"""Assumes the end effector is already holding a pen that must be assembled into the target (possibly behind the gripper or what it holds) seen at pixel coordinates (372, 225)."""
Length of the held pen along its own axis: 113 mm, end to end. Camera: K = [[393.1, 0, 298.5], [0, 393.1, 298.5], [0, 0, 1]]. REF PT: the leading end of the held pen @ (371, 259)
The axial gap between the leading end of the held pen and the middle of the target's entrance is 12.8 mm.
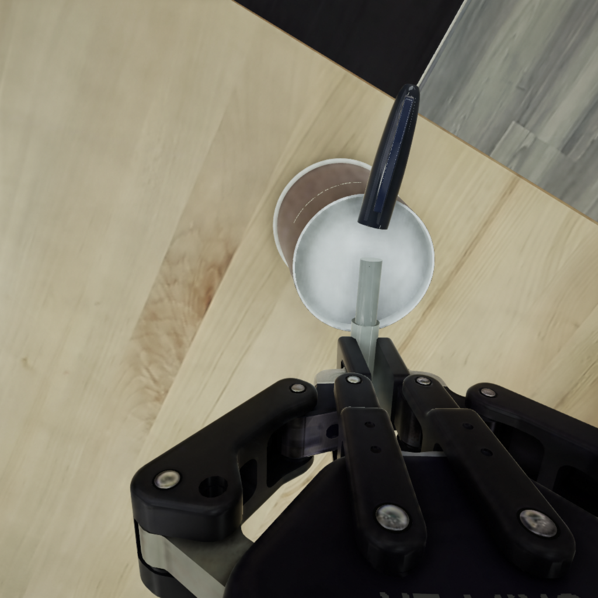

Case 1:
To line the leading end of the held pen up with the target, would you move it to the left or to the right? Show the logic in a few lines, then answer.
Leading end at (371, 259), target at (372, 225)
Gap along the axis ≈ 12.8 mm
Pushed straight in, it lands at (380, 228)
Its miss has a component of 8.5 px to the right
Scale that way ≈ 2.56 px/mm
Offset = 8.5 / 2.56 = 3.3 mm
Answer: left
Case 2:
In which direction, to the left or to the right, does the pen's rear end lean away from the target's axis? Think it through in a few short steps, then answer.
Leading end at (371, 259)
30 mm back along its center line: (364, 328)
If it were straight, that would be at (351, 326)
The difference has a component of 13.3 px to the right
At about 2.37 px/mm, that's 13.3 / 2.37 = 5.6 mm
Its rear end leans asin(5.6 / 30) = 11° that way, so its leading end points to the left
Answer: right
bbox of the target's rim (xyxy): [359, 222, 384, 229]
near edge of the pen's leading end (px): (370, 261)
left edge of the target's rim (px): (359, 222)
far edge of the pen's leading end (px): (371, 257)
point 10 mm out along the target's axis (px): (365, 250)
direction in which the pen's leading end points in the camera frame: [0.04, -0.96, -0.29]
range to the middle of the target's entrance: 16.1 cm
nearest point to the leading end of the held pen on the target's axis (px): (363, 256)
